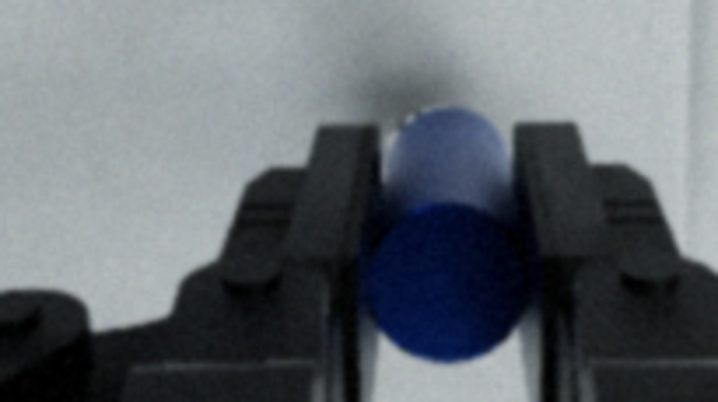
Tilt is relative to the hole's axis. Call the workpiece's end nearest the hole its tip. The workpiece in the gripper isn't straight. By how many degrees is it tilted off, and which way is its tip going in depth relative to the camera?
6°, tip away from the camera
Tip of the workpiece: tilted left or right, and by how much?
Left by 2°
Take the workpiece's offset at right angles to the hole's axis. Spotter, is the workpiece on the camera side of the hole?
Yes
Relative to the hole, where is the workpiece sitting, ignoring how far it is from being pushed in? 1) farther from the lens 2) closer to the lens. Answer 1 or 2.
2
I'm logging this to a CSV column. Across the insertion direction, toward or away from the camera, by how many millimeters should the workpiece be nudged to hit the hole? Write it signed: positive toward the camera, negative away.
-3.6
